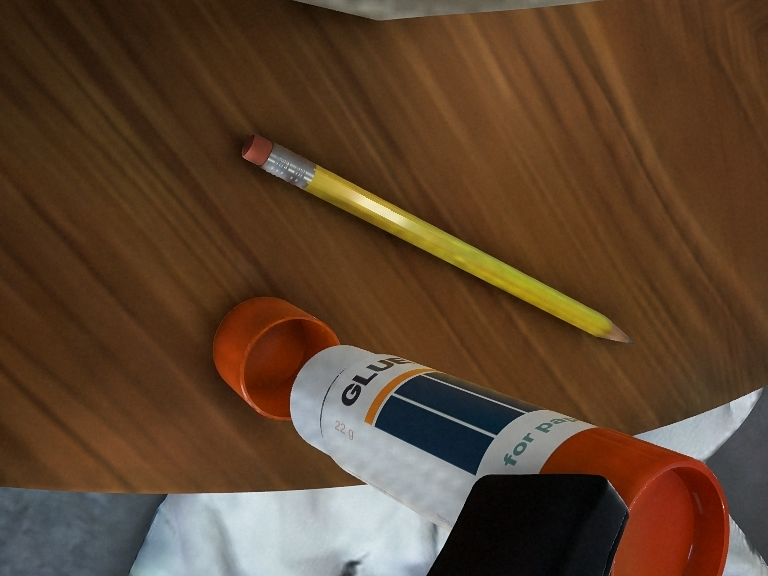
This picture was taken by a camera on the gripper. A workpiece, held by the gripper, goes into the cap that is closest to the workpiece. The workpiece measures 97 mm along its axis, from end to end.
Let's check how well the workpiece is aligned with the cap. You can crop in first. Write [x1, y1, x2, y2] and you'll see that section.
[80, 106, 550, 576]
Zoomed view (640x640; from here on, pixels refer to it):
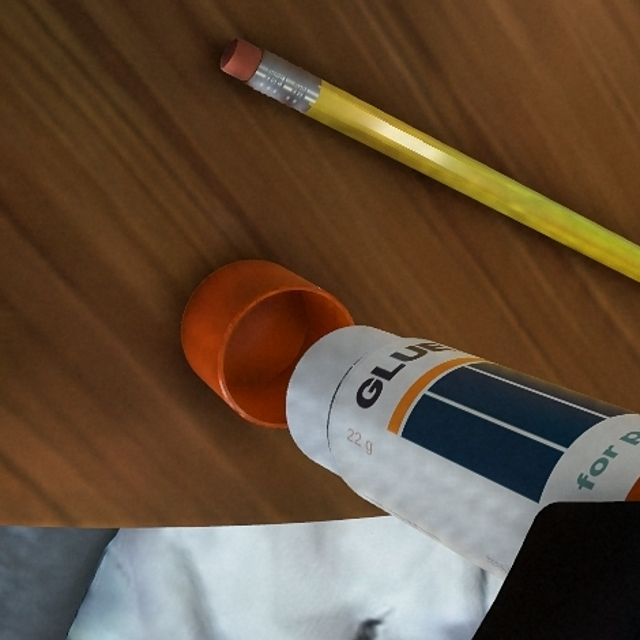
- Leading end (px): (343, 393)
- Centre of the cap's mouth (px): (289, 357)
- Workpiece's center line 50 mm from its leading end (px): (523, 468)
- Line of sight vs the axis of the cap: 28°
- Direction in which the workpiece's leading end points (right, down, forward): [-0.54, -0.10, 0.84]
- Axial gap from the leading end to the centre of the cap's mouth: 19.6 mm
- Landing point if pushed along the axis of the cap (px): (298, 361)
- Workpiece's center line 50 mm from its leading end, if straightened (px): (500, 505)
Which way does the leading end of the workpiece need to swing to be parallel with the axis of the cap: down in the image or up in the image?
Up
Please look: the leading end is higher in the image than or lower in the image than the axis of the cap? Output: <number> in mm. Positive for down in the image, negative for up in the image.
+1.1
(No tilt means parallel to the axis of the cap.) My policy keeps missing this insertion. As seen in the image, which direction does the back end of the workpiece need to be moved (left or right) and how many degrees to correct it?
Left, 4 degrees
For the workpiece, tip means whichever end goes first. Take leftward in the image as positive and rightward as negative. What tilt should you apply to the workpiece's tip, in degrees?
-4°
